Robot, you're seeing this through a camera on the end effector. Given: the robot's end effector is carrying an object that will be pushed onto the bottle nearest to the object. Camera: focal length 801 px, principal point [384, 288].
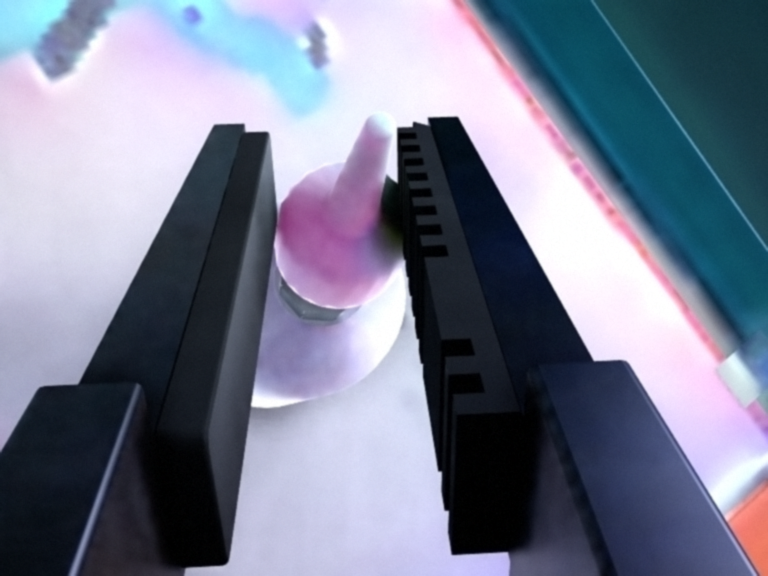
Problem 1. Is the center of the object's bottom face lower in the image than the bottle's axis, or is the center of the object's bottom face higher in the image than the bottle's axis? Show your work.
Lower end at [337, 249], bottle at [324, 272]
Gap along the axis ≈ 10.1 mm
Pushed straight on, it lands at [328, 266]
Its miss has a component of 6.1 px toward the top of the picture
Scale that way ≈ 6.87 px/mm
Offset = 6.1 / 6.87 = 0.9 mm
Answer: higher

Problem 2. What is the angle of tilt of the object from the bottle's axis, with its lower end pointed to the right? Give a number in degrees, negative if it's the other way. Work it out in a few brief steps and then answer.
Lower end at [337, 249]
30 mm back along its center line: [368, 146]
If it were straight, that would be at [375, 173]
The difference has a component of 6.9 px to the left
At about 10.48 px/mm, that's 6.9 / 10.48 = 0.7 mm
Its upper end leans asin(0.7 / 30) = 1° that way, so its lower end points to the right
Answer: +1

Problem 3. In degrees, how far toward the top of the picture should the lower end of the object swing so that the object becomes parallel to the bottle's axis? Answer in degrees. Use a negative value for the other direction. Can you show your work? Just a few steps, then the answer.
Lower end at [337, 249]
30 mm back along its center line: [368, 146]
If it were straight, that would be at [375, 173]
The difference has a component of 27.2 px toward the top of the picture
At about 10.06 px/mm, that's 27.2 / 10.06 = 2.7 mm
Its upper end leans asin(2.7 / 30) = 5° that way, so its lower end points toward the bottom of the picture
Answer: +5
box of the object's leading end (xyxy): [273, 190, 400, 311]
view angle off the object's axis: 20°
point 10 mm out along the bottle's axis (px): [332, 256]
